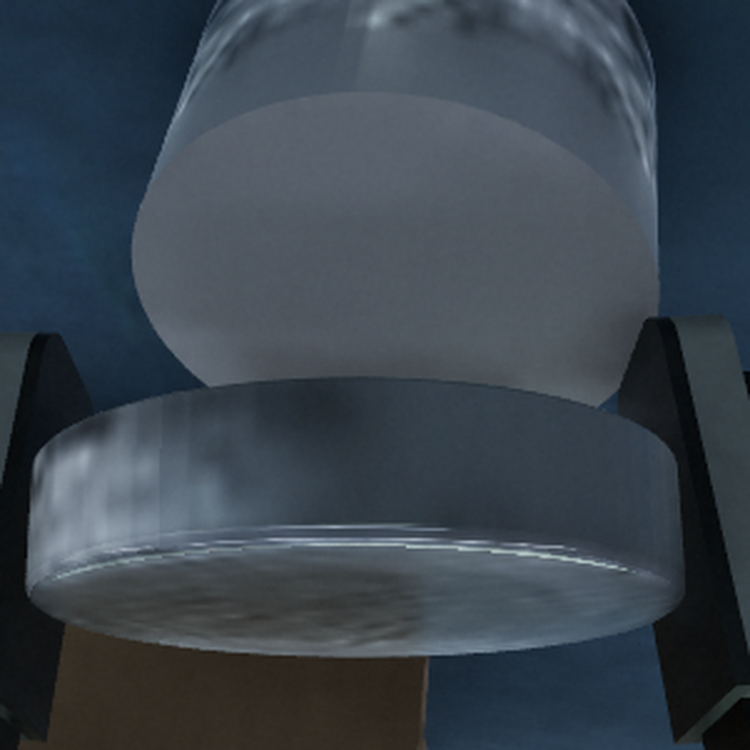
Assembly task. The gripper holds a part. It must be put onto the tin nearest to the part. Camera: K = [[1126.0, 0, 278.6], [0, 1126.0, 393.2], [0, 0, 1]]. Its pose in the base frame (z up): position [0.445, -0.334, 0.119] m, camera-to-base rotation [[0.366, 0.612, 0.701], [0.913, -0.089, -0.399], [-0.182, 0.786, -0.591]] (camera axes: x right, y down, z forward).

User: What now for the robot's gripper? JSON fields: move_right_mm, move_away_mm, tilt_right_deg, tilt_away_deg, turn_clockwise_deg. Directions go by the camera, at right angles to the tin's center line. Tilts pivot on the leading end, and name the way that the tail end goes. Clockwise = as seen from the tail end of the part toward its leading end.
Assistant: {"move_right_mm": 0.4, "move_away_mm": 0.1, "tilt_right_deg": -10, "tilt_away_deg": -16, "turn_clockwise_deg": 0}

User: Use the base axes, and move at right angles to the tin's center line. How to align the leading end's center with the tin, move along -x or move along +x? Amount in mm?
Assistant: 0.2 mm +x

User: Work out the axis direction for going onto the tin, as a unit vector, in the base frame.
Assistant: [0.00, 0.00, -1.00]

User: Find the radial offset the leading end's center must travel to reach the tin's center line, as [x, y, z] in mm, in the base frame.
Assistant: [0.2, 0.4, 0.0]

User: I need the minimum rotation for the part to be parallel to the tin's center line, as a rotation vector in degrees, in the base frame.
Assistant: [3, -19, 0]

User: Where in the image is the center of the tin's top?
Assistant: x=384, y=306

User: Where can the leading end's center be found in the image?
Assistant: x=349, y=489

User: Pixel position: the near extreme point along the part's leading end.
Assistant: x=388, y=375

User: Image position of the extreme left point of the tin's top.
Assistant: x=129, y=264

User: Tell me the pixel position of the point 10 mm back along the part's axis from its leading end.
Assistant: x=349, y=590

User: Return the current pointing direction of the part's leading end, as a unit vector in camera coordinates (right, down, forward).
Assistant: [0.01, -0.94, 0.35]

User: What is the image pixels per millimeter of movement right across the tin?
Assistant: 9.0

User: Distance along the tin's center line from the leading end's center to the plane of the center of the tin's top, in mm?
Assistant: 24.7 mm

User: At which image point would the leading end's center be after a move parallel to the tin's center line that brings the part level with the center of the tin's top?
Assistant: x=381, y=305

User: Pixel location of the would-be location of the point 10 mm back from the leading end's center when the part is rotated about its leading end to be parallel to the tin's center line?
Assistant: x=333, y=579
